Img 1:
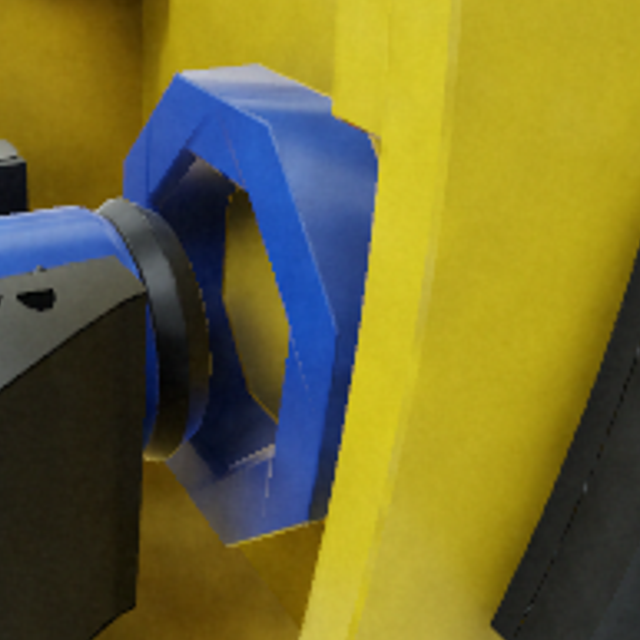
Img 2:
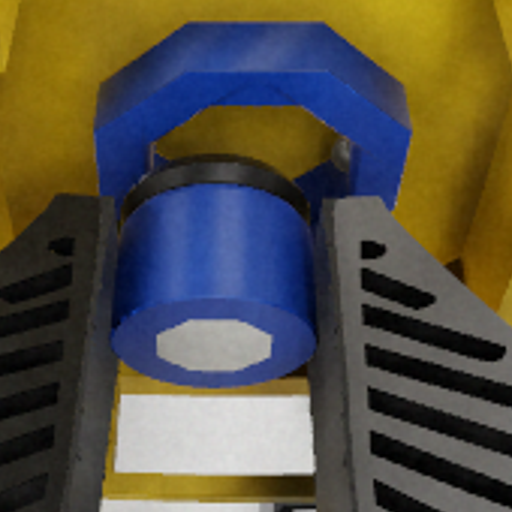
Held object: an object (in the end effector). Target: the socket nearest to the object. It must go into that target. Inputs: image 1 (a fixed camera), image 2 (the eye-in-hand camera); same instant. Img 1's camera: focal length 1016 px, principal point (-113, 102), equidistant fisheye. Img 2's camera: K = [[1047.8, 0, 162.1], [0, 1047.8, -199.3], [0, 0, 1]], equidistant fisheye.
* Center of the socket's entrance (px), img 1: (204, 317)
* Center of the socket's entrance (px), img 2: (250, 177)
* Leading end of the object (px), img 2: (215, 201)
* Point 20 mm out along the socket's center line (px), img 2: (253, 322)
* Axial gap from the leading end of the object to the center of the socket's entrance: 1.9 mm
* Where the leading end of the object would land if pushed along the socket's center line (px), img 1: (182, 321)
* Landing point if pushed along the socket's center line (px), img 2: (215, 189)

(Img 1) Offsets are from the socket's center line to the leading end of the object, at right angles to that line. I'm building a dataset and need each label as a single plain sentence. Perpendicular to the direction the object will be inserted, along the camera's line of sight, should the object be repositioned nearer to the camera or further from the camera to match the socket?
It should be repositioned nearer to the camera.

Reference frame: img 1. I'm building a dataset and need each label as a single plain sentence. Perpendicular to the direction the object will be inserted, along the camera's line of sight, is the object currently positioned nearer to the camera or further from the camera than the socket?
It is positioned further from the camera.
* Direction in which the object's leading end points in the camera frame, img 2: [0.04, -0.54, 0.84]
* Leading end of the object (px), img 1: (162, 324)
